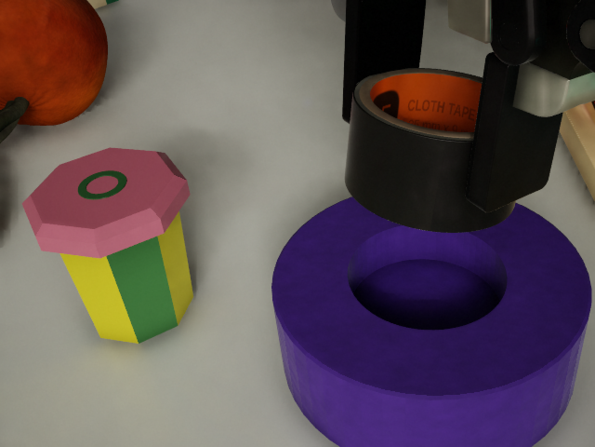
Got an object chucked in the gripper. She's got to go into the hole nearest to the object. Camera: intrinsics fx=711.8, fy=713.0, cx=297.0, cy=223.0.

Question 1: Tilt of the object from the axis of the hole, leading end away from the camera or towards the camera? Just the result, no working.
towards
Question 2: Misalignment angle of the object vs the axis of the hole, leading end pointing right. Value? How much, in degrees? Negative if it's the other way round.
-8
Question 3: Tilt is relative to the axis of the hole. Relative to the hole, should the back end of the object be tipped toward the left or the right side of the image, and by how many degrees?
Toward the left side, 8 degrees
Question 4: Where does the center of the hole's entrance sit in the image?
x=425, y=272
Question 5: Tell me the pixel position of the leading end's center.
x=428, y=187
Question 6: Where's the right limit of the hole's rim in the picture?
x=507, y=274
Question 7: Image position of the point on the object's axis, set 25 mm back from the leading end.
x=443, y=102
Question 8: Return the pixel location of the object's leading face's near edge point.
x=429, y=233
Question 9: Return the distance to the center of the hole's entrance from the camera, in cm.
21.9 cm
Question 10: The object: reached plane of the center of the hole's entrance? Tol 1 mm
no
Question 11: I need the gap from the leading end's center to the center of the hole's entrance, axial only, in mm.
31.6 mm
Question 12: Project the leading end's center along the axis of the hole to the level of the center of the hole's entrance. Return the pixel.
x=427, y=272
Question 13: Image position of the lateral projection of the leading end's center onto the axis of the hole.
x=426, y=186
